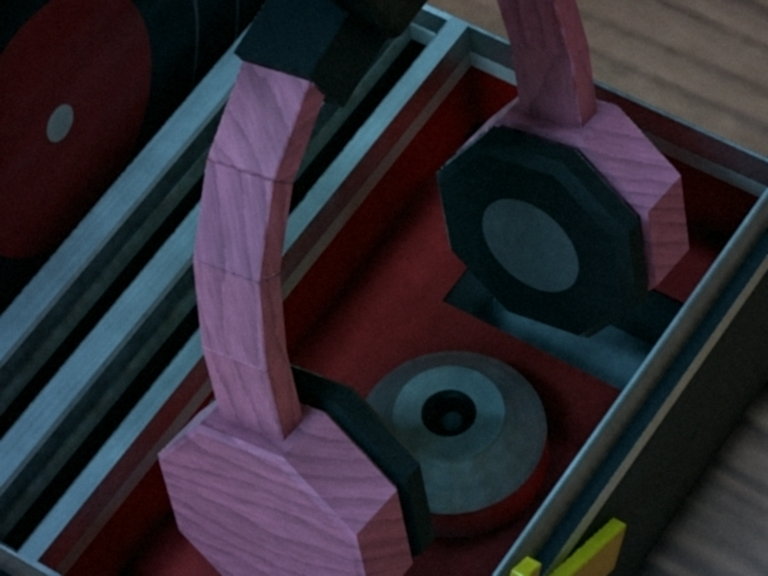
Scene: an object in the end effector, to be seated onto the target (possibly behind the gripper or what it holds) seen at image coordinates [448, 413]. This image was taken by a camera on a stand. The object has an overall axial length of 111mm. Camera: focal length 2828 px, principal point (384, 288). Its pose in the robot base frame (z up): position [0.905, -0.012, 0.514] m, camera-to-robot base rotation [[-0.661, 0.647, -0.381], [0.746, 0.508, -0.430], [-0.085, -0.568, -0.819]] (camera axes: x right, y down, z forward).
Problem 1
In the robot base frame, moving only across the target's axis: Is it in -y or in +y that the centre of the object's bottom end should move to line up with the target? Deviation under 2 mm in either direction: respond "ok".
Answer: -y
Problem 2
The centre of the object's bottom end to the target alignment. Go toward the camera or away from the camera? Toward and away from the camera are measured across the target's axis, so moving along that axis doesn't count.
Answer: away
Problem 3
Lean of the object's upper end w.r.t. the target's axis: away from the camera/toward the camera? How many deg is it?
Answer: away, 15°
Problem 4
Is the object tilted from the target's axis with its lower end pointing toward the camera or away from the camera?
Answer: toward
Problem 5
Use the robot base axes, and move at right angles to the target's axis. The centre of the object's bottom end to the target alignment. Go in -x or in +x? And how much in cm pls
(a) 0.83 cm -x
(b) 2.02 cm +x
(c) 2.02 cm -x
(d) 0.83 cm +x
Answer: a
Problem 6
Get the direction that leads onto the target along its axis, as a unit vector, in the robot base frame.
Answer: [0.00, 0.00, -1.00]
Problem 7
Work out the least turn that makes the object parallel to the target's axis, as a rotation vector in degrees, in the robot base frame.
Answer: [-13, 8, 0]
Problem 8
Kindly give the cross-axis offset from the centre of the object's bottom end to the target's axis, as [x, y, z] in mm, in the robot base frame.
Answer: [-8.3, -9.2, 0.0]
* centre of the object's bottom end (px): (452, 432)
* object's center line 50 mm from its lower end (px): (413, 231)
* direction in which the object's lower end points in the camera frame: [0.16, 0.75, 0.64]
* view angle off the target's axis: 32°
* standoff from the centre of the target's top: 1.25 cm
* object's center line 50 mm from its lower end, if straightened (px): (434, 282)
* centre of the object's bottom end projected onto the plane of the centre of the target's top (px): (456, 466)
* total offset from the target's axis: 1.24 cm
